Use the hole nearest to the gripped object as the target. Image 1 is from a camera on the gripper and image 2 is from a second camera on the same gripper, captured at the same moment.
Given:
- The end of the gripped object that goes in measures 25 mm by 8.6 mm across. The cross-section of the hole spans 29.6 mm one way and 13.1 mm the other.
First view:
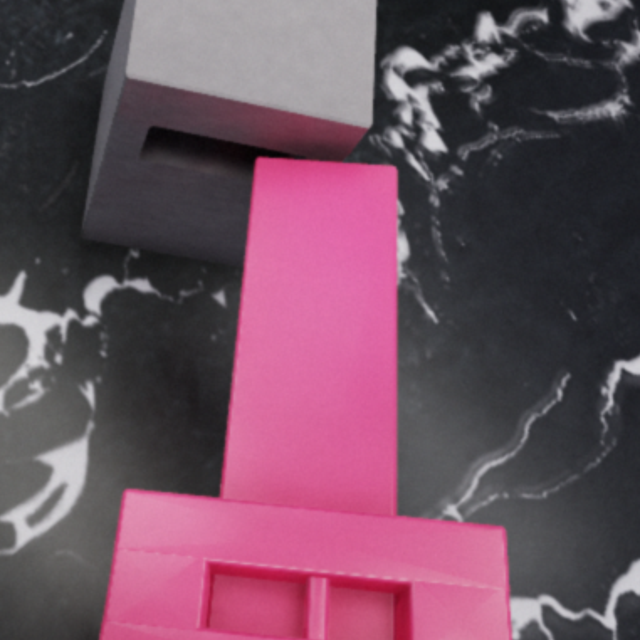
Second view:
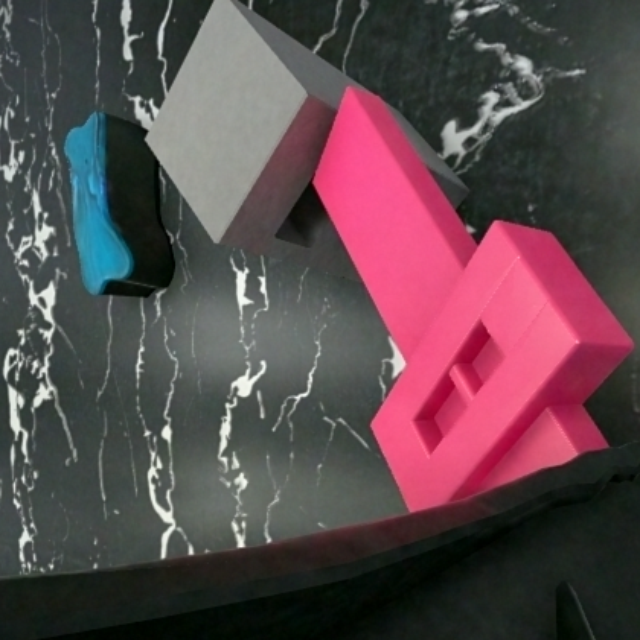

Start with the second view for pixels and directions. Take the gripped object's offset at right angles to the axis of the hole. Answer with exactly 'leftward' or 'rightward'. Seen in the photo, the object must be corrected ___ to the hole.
leftward

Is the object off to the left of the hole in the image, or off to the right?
It's off to the right.

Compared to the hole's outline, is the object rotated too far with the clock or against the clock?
against

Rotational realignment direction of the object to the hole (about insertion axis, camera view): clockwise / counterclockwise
clockwise

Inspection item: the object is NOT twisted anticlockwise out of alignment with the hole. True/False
False

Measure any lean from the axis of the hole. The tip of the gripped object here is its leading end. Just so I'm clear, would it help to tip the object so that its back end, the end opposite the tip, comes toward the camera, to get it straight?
No

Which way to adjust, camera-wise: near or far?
Far.

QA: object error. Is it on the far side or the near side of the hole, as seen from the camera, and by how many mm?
Near side, 13.7 mm

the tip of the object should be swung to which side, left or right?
left

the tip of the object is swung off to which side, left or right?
right

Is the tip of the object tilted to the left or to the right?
The tip is tilted to the right.
